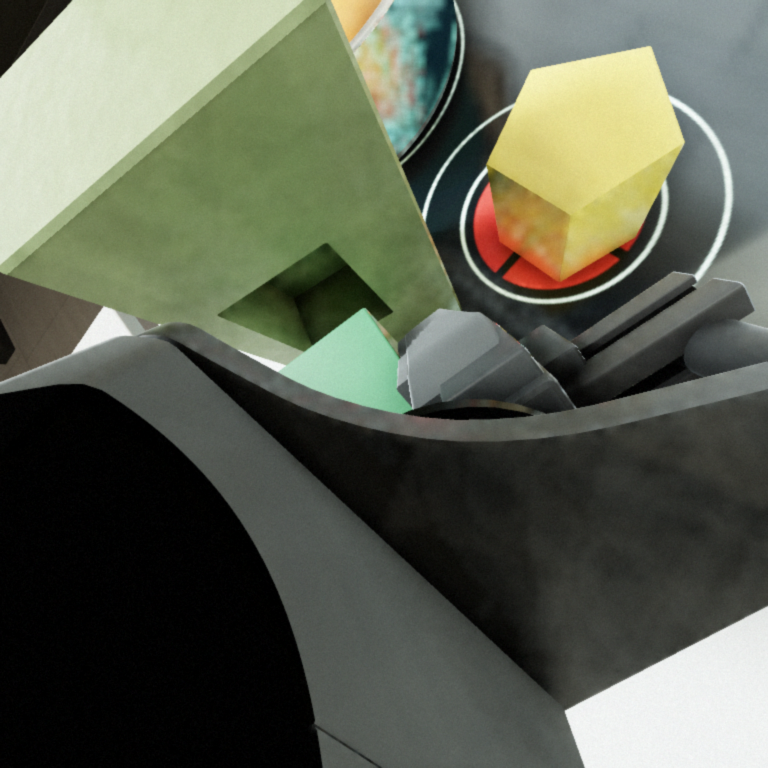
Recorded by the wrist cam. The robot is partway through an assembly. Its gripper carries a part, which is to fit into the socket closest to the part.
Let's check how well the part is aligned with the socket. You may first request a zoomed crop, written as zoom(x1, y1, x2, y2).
zoom(110, 100, 480, 470)
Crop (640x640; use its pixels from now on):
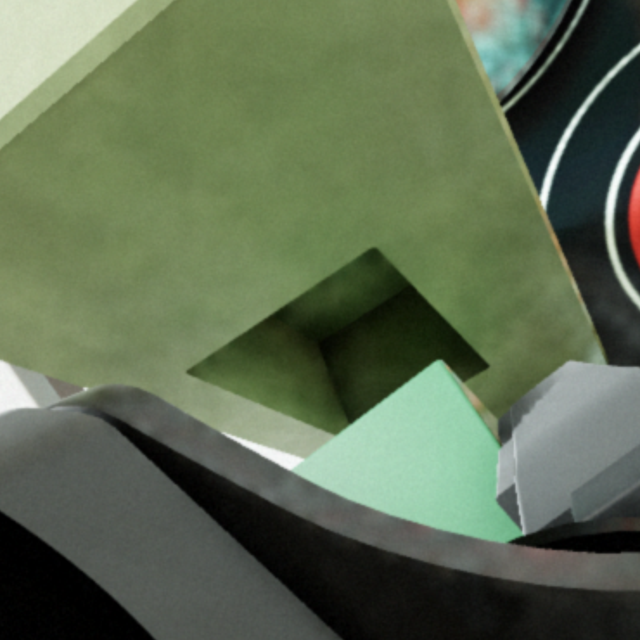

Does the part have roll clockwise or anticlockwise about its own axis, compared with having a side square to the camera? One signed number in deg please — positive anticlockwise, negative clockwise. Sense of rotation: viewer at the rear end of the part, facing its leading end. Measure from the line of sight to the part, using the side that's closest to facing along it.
11

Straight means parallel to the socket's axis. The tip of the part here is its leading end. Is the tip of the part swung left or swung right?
It's swung left.

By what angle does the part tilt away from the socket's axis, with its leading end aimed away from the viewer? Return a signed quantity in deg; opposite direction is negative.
-4

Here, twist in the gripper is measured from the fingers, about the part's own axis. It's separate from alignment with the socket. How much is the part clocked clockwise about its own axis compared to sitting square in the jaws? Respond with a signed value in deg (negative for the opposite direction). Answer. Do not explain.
8

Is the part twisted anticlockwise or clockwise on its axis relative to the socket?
Clockwise

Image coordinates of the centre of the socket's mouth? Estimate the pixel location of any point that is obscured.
(363, 369)

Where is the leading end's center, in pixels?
(401, 451)

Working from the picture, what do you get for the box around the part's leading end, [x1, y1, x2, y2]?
[253, 355, 500, 511]

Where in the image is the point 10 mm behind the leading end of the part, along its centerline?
(440, 510)

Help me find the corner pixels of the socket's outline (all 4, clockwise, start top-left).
(183, 372), (374, 245), (490, 366), (356, 444)

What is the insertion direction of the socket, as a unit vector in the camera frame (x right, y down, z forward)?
[-0.39, -0.88, 0.28]

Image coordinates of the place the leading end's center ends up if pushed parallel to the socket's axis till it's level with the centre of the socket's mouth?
(366, 368)

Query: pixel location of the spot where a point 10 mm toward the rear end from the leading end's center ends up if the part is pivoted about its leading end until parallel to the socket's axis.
(427, 516)
